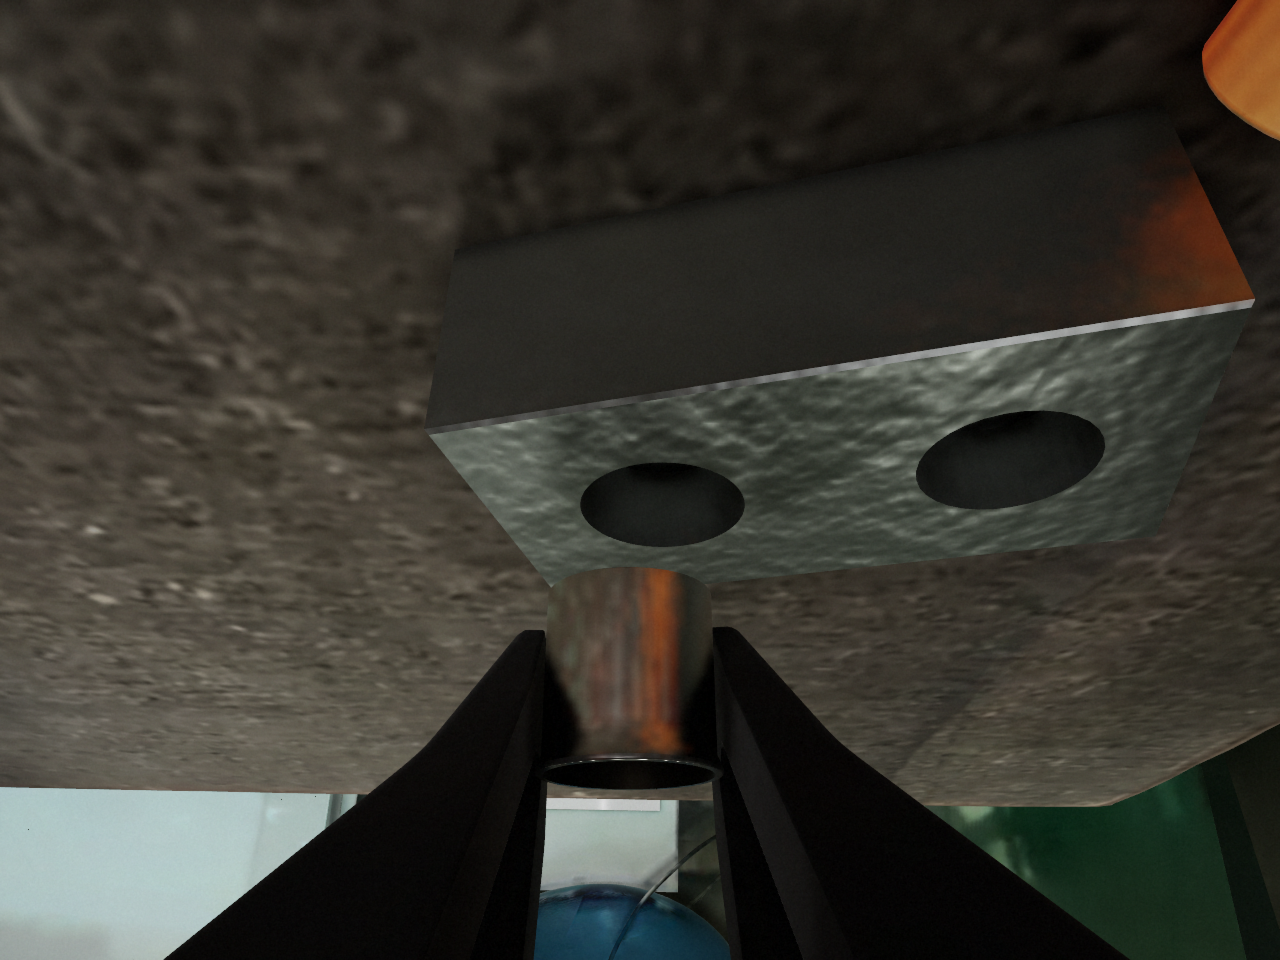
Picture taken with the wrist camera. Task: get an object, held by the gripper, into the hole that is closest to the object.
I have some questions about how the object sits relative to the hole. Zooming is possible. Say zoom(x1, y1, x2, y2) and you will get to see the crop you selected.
zoom(360, 370, 830, 840)
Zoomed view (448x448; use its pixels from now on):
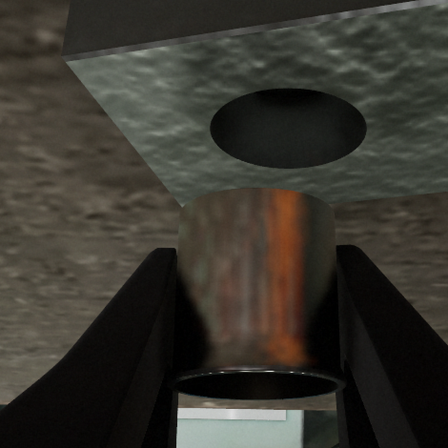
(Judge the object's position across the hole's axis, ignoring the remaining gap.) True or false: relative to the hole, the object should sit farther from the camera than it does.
True
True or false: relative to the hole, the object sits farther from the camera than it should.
False
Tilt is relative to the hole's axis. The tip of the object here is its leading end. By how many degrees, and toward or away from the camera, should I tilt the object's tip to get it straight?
6 degrees, away from the camera.
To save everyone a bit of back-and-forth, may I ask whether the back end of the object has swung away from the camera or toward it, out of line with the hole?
Away
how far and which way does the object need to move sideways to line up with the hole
3.9 mm right
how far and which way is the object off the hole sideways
3.9 mm left
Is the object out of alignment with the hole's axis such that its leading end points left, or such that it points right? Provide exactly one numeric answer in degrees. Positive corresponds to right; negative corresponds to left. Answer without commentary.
-1
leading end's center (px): (257,215)
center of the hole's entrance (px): (288,131)
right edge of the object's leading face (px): (334,215)
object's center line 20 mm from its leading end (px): (256,383)
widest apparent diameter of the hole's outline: 156 px
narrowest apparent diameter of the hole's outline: 80 px
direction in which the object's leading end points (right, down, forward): [0.00, -0.89, 0.45]
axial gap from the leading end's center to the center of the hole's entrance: 13.8 mm
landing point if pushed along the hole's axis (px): (259,120)
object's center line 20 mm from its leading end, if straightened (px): (253,379)
